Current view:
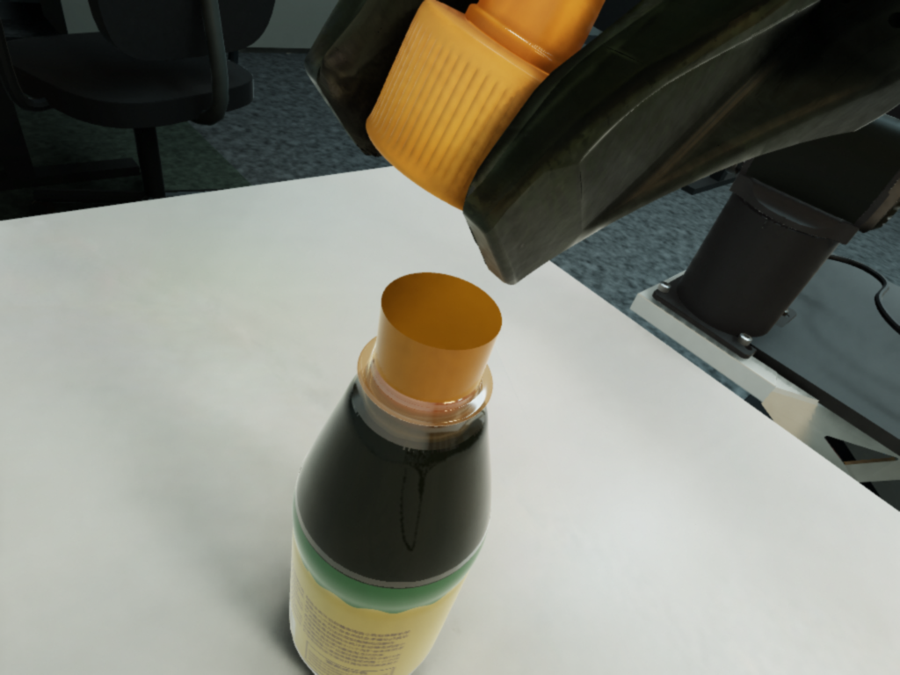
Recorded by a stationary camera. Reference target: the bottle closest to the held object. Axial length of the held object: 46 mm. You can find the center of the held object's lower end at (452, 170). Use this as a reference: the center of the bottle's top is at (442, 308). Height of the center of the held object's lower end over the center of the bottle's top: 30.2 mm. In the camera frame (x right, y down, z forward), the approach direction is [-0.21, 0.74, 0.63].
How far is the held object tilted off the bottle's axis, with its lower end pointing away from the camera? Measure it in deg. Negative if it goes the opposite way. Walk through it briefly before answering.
If it were straight, the held object would be seen about 68° from end-on
It's seen about 74° from end-on
Its top leans 74 - 68 = 6° further from the camera, so its lower end points nearer to the camera
=> -6
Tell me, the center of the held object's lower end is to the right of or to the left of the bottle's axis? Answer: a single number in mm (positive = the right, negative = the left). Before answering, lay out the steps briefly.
Lower end at (452, 170), bottle at (442, 308)
Gap along the axis ≈ 30.2 mm
Pushed straight on, it lands at (420, 312)
Its miss has a component of 20.4 px to the left
Scale that way ≈ 4.94 px/mm
Offset = 20.4 / 4.94 = 4.1 mm
=> -4.1
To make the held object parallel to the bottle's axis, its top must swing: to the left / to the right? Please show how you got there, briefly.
Lower end at (452, 170)
20 mm back along its center line: (517, 49)
If it were straight, that would be at (481, 35)
The difference has a component of 38.5 px to the right
At about 7.03 px/mm, that's 38.5 / 7.03 = 5.5 mm
Its top leans asin(5.5 / 20) = 16° that way, so its lower end points to the left
=> Left
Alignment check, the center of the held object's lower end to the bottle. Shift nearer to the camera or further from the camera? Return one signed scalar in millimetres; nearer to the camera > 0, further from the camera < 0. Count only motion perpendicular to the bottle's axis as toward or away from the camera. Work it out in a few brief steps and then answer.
Lower end at (452, 170), bottle at (442, 308)
Gap along the axis ≈ 30.2 mm
Pushed straight on, it lands at (420, 312)
Its miss has a component of 9.7 px nearer to the camera
Scale that way ≈ 2.98 px/mm
Offset = 9.7 / 2.98 = 3.3 mm
=> -3.3
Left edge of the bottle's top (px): (382, 293)
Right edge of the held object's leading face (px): (531, 216)
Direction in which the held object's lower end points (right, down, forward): [-0.47, 0.71, 0.52]
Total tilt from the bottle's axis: 17°
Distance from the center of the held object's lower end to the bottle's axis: 5.3 mm
